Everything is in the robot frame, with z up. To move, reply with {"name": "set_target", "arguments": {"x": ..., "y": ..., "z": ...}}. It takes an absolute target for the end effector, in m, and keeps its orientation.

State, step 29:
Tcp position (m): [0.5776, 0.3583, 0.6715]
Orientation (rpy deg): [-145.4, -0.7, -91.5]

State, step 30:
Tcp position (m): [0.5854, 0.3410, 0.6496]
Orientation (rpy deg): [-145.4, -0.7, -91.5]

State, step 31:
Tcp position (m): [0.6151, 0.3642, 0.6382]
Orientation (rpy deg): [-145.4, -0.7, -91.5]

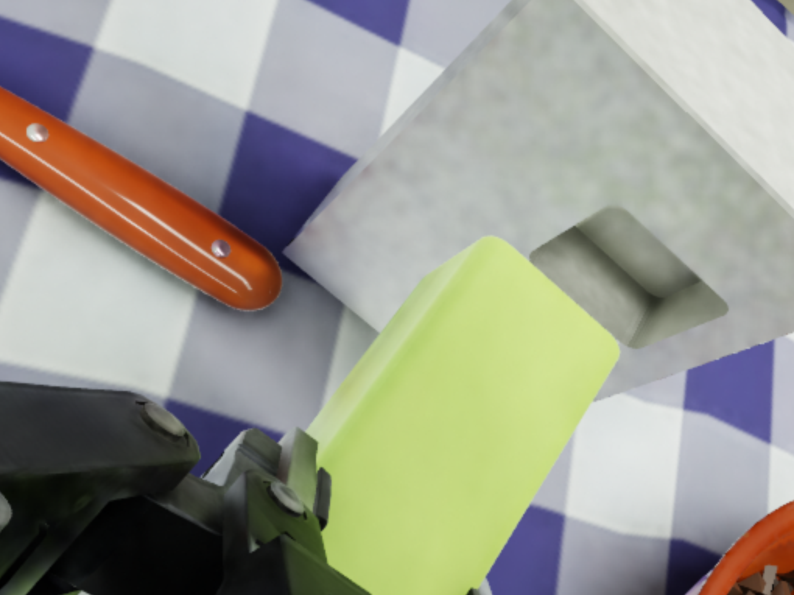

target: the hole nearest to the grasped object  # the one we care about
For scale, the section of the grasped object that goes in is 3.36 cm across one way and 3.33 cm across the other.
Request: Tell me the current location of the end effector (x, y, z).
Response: [0.6151, 0.3642, 0.6382]
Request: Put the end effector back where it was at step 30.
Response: {"name": "set_target", "arguments": {"x": 0.5854, "y": 0.3410, "z": 0.6496}}
